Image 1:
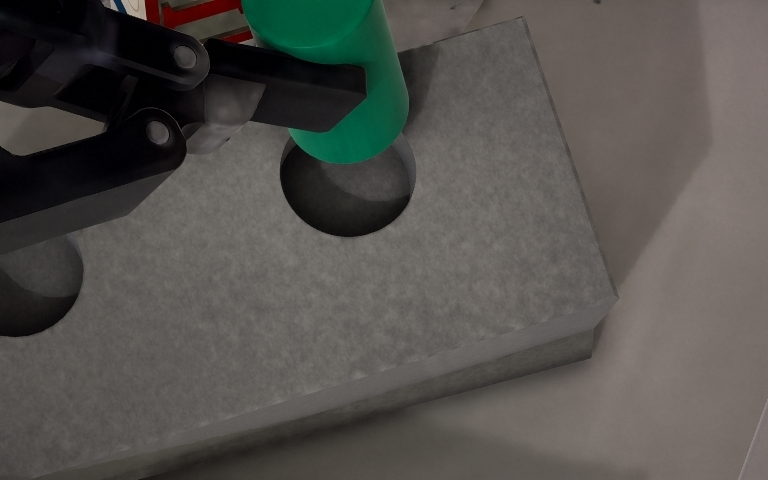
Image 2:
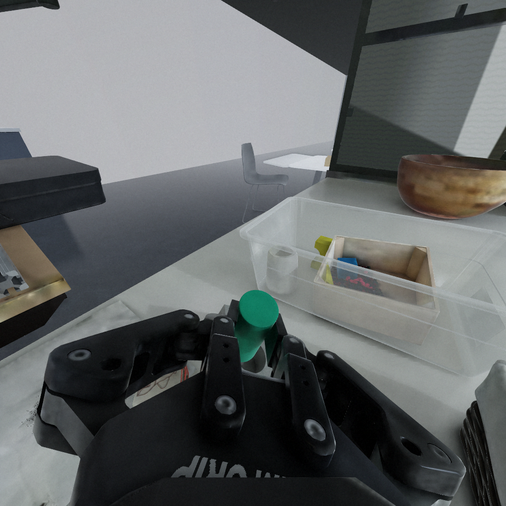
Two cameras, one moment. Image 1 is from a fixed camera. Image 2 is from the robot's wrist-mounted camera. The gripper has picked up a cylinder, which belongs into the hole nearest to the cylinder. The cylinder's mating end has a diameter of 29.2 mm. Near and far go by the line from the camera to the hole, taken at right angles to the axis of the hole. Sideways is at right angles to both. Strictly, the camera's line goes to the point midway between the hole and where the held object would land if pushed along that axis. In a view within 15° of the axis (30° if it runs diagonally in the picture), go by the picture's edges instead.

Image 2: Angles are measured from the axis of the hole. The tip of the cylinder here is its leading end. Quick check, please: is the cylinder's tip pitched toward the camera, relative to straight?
No

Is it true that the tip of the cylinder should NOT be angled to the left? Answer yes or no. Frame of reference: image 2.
no

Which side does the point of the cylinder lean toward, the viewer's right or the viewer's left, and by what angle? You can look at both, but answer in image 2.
The viewer's right, 5°

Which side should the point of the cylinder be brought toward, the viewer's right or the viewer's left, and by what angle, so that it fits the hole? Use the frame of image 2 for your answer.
The viewer's left, 5°

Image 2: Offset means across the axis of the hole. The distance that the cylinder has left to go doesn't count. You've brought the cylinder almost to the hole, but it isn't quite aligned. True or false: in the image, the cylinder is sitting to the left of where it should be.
True

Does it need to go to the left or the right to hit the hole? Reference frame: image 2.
right

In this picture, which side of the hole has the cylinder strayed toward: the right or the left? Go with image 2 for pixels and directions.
It has strayed toward the left.
